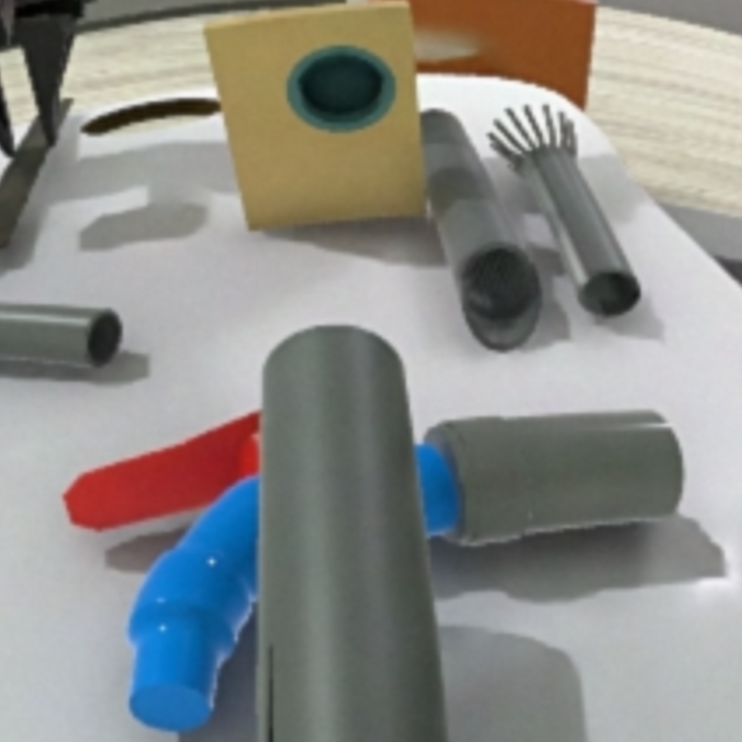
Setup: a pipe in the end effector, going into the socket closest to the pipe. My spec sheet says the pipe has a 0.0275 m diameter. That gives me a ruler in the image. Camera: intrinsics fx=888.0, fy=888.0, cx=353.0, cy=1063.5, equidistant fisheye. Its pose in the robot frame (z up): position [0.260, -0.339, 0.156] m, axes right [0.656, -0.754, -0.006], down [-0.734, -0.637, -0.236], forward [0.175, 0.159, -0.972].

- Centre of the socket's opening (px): [341, 89]
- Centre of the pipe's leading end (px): [333, 377]
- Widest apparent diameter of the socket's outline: 89 px
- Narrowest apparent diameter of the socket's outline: 70 px
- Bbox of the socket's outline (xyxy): [296, 53, 385, 123]
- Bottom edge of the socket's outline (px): [341, 124]
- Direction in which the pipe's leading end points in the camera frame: [-0.04, -0.99, 0.15]
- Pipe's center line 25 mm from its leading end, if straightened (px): [334, 447]
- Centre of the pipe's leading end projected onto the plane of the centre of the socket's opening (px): [329, 111]
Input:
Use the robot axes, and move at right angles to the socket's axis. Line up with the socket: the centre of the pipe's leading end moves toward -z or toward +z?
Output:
+z
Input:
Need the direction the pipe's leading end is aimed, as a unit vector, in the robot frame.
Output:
[0.72, 0.69, 0.09]
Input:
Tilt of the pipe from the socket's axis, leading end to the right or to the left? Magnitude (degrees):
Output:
1 deg left
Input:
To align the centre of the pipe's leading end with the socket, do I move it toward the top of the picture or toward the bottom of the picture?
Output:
Up
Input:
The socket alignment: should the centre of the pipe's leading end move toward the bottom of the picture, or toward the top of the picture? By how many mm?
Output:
9.9 mm up
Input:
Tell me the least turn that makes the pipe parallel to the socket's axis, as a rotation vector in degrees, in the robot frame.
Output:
[-3, 4, -1]
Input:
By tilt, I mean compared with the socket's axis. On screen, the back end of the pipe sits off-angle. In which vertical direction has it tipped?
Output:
Down
